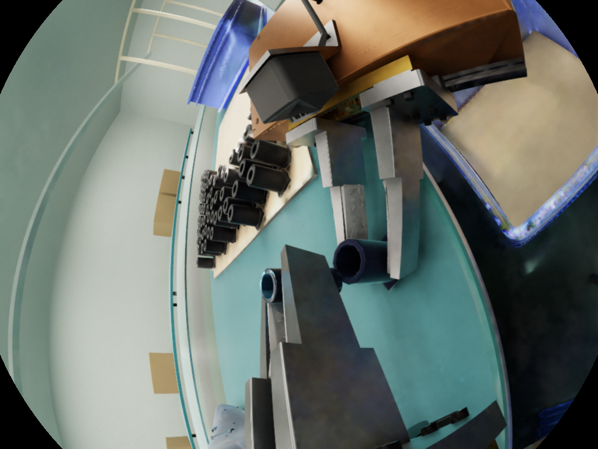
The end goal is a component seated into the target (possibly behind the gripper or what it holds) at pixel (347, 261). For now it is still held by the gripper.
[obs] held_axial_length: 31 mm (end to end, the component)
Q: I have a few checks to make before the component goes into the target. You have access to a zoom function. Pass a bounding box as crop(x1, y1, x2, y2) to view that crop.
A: crop(220, 180, 370, 330)
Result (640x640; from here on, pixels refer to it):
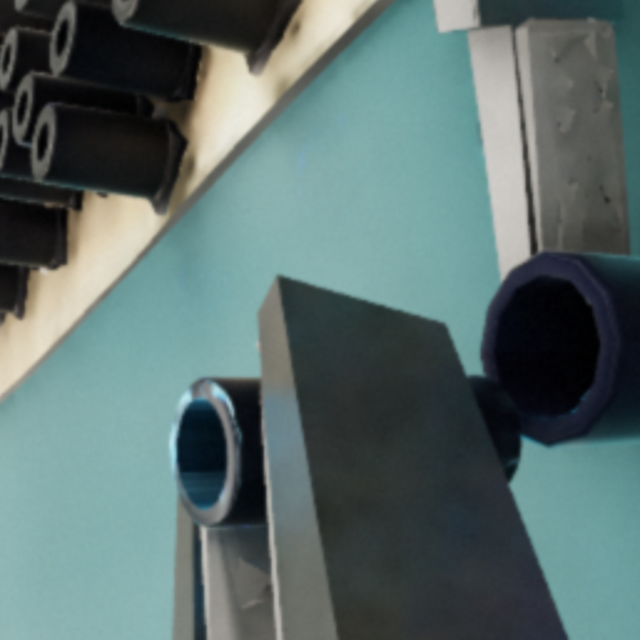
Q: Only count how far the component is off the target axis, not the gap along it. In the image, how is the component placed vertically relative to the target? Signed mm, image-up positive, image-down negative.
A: -8.6 mm
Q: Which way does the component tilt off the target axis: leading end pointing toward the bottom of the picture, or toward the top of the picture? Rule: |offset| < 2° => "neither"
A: neither
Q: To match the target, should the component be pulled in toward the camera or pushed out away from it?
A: Pulled in
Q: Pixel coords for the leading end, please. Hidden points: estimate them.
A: (480, 437)
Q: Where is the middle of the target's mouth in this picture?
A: (542, 348)
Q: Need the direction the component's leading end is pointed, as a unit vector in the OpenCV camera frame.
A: [0.82, 0.11, 0.56]
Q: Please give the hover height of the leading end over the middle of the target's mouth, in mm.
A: 1.1
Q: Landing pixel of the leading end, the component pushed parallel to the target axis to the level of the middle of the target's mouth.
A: (488, 437)
